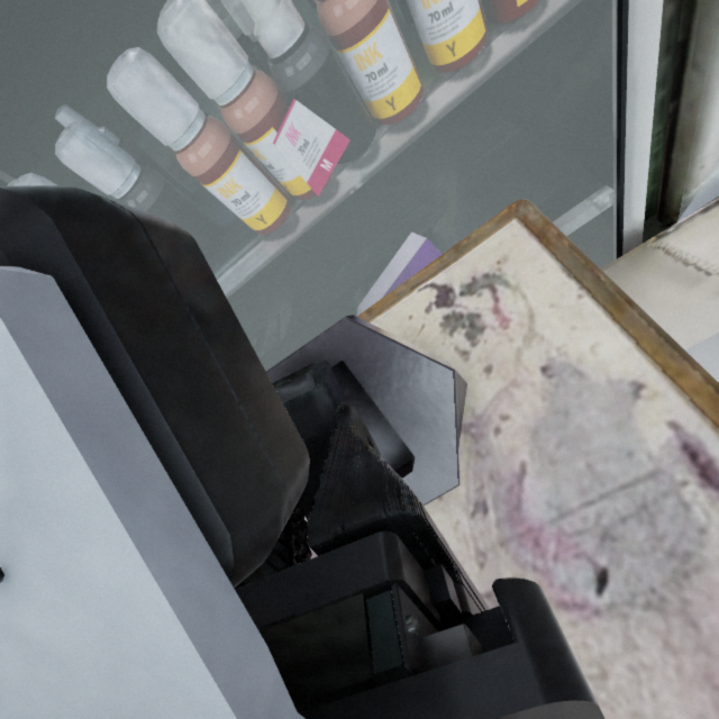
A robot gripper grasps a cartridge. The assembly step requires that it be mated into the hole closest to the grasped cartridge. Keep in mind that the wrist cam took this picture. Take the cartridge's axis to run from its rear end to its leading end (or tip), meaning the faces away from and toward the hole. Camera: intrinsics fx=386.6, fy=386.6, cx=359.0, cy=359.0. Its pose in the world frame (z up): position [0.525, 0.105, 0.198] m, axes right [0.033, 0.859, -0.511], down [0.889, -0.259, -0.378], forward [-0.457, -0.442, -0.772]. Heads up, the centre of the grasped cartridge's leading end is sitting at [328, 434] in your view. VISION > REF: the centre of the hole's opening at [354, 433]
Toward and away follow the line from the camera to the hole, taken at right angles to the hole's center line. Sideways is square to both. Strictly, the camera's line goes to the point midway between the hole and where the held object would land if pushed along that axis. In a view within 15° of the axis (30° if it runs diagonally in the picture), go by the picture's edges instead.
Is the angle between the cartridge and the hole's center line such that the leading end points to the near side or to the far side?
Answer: Far side

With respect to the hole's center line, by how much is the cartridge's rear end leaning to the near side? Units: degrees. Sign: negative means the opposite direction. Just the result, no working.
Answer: 3

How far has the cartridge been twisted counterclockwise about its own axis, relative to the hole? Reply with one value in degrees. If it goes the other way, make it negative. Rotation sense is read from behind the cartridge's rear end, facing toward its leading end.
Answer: -8

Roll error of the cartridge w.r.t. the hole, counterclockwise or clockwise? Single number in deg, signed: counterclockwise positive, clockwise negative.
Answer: -8

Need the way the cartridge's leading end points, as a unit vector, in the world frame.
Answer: [-0.50, -0.29, -0.82]

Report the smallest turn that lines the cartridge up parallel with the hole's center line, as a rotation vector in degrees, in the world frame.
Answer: [-2, 5, 0]

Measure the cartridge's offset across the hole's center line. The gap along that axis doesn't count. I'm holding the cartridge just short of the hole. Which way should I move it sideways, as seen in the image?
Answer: Right.

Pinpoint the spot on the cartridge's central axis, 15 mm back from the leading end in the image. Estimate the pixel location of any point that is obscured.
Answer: [319, 444]

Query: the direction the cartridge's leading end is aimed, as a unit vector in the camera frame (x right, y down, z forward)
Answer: [0.16, -0.06, 0.99]

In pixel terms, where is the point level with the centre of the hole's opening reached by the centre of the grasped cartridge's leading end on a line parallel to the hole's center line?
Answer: [332, 428]

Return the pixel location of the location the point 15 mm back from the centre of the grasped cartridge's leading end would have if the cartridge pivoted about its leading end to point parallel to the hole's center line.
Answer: [321, 447]
